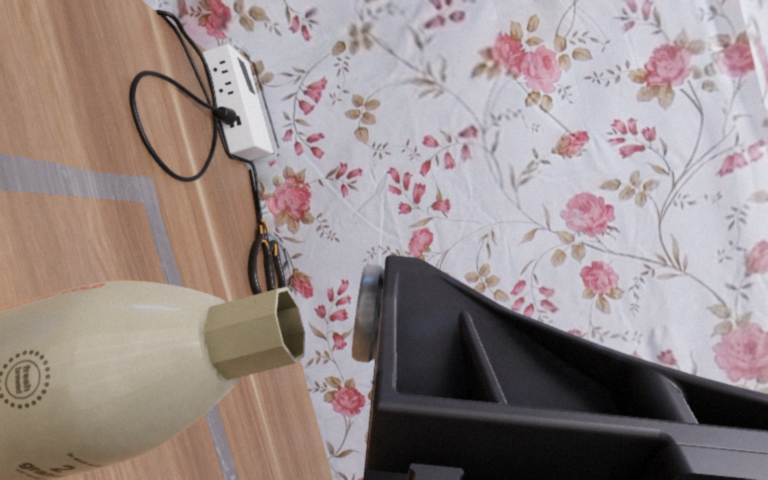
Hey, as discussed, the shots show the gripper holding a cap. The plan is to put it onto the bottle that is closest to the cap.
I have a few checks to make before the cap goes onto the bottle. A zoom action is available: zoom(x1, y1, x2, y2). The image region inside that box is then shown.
zoom(240, 250, 440, 450)
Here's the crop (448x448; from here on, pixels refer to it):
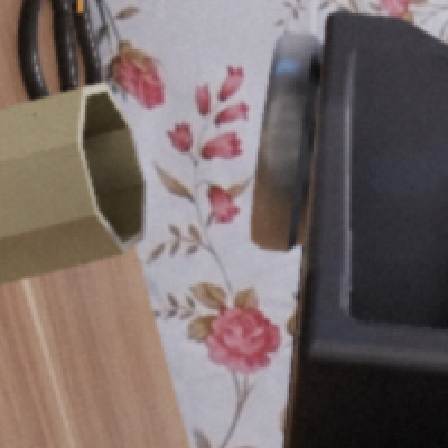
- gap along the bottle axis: 2.44 cm
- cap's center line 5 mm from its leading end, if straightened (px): [296, 129]
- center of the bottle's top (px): [114, 165]
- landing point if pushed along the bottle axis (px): [116, 175]
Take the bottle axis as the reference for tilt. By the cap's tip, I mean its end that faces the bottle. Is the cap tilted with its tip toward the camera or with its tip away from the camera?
It's tilted 8° with its tip toward the camera.
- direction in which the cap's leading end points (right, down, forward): [-0.99, -0.12, 0.02]
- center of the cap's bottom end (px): [265, 137]
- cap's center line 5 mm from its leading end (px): [297, 141]
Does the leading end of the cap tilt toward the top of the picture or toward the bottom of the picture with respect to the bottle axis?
up
